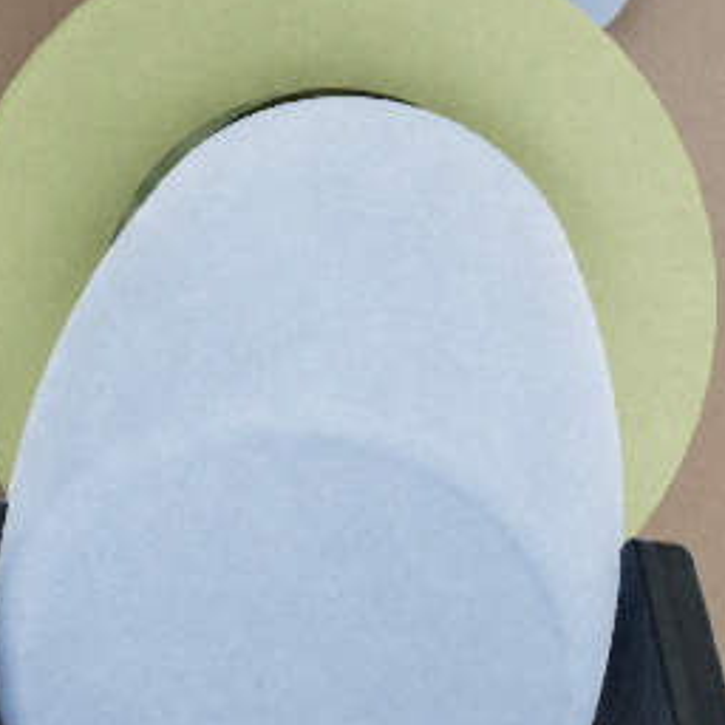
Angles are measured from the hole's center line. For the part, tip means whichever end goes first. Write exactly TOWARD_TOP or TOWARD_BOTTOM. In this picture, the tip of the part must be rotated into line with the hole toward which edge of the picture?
TOWARD_BOTTOM
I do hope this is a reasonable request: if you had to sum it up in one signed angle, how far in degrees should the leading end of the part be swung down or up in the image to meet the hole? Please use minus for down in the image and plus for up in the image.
-6°
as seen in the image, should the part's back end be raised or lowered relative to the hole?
it should be raised.
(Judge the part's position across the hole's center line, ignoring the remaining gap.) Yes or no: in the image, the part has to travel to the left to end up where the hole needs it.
Yes
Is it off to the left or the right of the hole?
right
